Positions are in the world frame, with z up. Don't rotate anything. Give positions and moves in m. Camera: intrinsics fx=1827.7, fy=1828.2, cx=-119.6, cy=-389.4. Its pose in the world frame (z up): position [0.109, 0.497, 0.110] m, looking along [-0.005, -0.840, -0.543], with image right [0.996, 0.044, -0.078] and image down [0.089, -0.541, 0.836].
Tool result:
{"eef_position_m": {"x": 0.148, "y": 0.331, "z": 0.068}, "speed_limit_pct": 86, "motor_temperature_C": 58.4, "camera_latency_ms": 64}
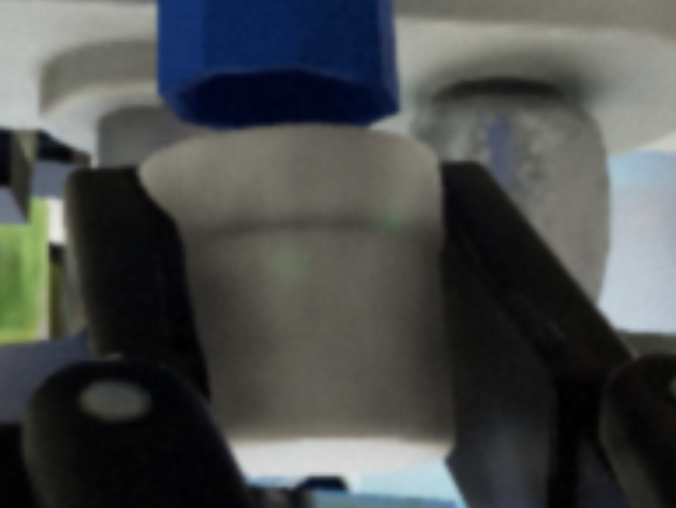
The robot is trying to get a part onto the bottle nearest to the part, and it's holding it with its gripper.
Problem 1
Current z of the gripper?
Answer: 0.068
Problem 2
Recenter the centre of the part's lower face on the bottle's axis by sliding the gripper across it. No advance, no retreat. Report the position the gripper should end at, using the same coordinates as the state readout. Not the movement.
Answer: {"x": 0.146, "y": 0.337, "z": 0.068}
